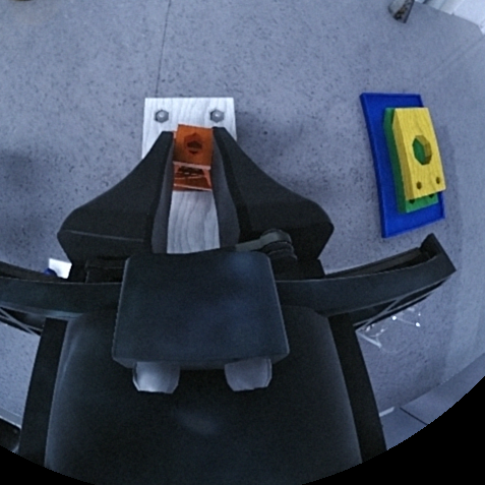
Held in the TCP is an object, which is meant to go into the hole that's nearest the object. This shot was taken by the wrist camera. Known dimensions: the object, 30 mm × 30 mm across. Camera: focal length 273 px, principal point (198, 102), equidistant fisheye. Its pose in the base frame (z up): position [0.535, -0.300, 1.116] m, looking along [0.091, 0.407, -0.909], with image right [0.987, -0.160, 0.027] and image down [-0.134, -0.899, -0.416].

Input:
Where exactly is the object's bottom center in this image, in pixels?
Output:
(193, 162)
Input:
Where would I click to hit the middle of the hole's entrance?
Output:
(189, 163)
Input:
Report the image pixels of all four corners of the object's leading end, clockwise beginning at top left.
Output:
(171, 133), (222, 141), (215, 191), (163, 183)
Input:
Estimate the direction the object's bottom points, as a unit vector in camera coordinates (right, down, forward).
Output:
[-0.03, 0.40, 0.92]
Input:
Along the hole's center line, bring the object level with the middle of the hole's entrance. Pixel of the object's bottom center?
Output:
(193, 162)
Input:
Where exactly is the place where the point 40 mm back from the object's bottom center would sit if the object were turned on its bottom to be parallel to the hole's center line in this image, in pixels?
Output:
(194, 143)
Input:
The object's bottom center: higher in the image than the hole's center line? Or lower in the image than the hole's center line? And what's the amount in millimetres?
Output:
higher, 0.4 mm
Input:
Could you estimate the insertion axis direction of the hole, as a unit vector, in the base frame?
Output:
[0.00, 0.00, -1.00]
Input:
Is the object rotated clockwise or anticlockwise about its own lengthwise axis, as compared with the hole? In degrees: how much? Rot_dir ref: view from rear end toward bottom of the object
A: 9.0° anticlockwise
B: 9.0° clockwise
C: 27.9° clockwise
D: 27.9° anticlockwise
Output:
B
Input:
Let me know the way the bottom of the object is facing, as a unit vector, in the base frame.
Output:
[0.00, 0.02, -1.00]
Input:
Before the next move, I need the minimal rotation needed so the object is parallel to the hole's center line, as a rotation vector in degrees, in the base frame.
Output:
[-1, 0, 0]
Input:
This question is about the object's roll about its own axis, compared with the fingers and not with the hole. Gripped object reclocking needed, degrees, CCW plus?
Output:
+9.1°
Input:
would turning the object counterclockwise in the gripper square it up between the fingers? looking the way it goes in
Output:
yes
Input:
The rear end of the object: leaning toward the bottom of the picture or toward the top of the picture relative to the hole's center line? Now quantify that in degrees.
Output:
down, 1.2°
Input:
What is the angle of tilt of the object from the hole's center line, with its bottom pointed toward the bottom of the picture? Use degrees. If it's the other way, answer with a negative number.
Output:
-1.2
